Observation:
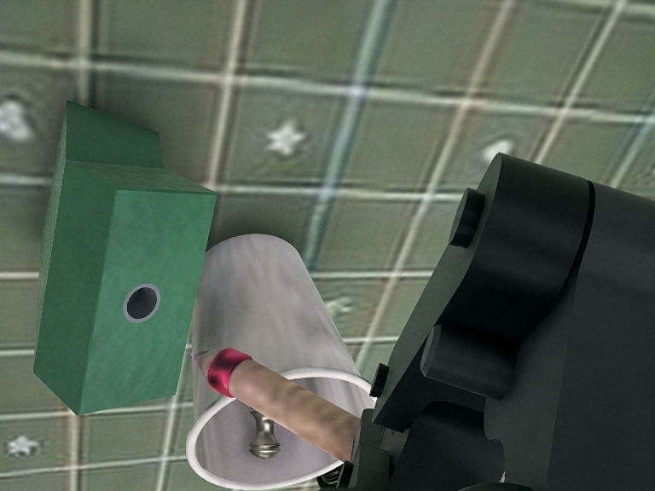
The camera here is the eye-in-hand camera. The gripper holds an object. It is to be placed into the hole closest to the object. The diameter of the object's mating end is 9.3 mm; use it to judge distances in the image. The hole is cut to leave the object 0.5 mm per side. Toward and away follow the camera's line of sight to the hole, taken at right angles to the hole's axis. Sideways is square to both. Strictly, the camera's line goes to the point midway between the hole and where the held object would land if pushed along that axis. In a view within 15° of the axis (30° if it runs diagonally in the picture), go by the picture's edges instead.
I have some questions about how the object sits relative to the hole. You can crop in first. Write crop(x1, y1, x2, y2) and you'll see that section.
crop(80, 210, 310, 440)
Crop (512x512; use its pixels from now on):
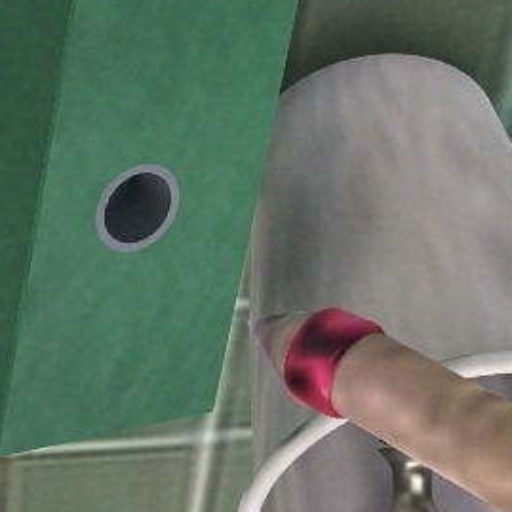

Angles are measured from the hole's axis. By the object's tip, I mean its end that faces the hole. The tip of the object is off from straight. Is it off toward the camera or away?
toward

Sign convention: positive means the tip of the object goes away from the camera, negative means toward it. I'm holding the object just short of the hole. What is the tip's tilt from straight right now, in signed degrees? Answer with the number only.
-4

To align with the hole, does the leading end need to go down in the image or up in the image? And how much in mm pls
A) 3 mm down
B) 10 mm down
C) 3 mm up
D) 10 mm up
C

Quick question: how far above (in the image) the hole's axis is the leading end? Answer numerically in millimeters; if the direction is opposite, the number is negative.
-3

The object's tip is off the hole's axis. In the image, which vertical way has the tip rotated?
Down

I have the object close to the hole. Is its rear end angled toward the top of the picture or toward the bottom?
Top

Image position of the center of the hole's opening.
(138, 208)

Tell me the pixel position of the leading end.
(250, 320)

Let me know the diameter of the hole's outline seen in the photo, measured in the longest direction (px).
78

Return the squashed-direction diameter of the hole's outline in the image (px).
59

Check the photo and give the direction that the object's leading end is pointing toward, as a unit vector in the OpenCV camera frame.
[-0.79, -0.29, 0.55]

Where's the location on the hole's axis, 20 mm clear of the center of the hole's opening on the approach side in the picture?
(222, 266)

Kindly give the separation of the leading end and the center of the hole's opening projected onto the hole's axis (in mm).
29

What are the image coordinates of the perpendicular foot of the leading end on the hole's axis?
(265, 296)

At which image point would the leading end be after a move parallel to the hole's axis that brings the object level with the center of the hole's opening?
(124, 229)

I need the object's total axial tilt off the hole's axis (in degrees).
7
